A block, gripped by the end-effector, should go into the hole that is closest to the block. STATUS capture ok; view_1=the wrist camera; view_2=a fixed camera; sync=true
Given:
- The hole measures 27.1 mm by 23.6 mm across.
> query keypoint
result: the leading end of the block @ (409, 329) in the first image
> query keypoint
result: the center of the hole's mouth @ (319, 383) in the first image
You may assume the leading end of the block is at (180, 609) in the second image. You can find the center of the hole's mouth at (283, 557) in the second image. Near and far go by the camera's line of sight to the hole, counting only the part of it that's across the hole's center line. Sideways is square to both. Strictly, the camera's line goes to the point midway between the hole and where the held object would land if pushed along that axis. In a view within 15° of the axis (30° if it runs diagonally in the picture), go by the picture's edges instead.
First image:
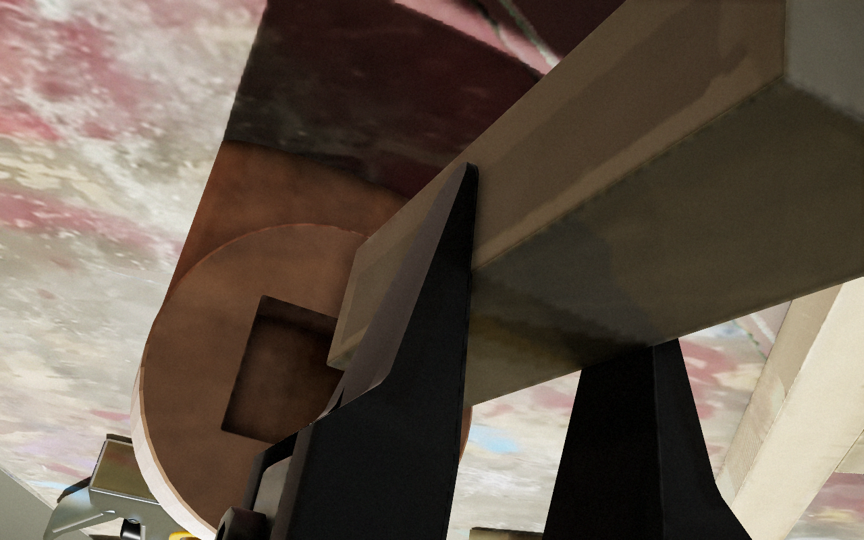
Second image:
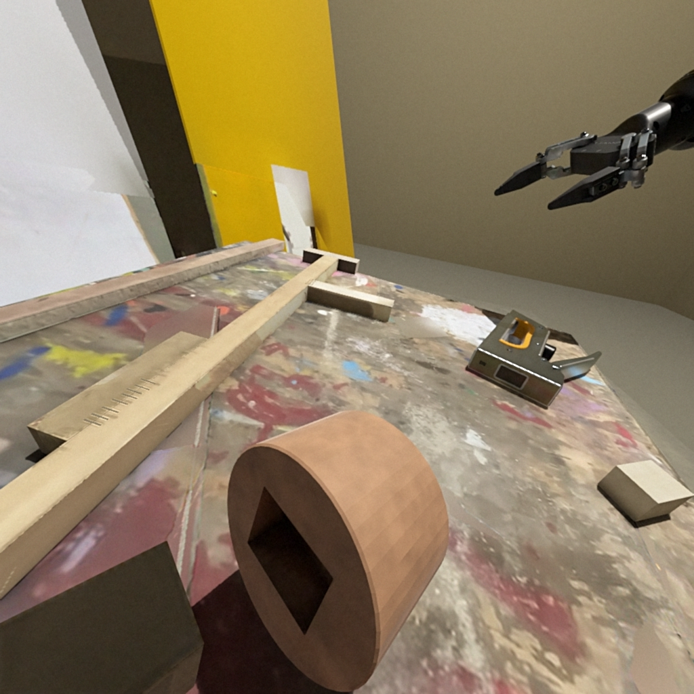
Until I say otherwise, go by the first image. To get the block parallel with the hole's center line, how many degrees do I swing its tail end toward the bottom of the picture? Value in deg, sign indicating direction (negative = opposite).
1
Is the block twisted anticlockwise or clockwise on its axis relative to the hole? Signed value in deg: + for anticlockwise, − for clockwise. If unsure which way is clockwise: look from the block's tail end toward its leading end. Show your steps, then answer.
Across its leading end, its midline runs from (341, 305) to (473, 352)
Matched to the hole, that would run from (341, 305) to (473, 351)
So it's rolled about 0°
Answer: 0
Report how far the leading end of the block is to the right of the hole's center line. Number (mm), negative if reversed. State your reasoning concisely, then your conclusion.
Leading end at (409, 329), hole at (319, 383)
Gap along the axis ≈ 20.8 mm
Pushed straight in, it lands at (368, 355)
Its miss has a component of 48.2 px to the right
Scale that way ≈ 5.64 px/mm
Offset = 48.2 / 5.64 = 8.5 mm
Answer: 8.5
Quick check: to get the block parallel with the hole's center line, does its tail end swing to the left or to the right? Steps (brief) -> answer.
Leading end at (409, 329)
50 mm back along its center line: (605, 214)
If it were straight, that would be at (581, 219)
The difference has a component of 25.2 px to the right
At about 8.76 px/mm, that's 25.2 / 8.76 = 2.9 mm
Its tail end leans asin(2.9 / 50) = 3° that way, so its leading end points to the left
Answer: left
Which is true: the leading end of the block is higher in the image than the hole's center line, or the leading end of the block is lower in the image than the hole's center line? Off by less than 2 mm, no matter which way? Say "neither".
higher
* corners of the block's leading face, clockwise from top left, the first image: (356, 248), (484, 297), (462, 410), (324, 365)
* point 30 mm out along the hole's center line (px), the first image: (372, 348)
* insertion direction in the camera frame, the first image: [-0.37, 0.28, 0.89]
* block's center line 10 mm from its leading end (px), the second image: (124, 646)
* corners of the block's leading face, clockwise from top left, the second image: (167, 539), (204, 643), (195, 686), (163, 584)
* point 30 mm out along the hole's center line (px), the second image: (144, 665)
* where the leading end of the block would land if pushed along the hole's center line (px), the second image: (262, 551)
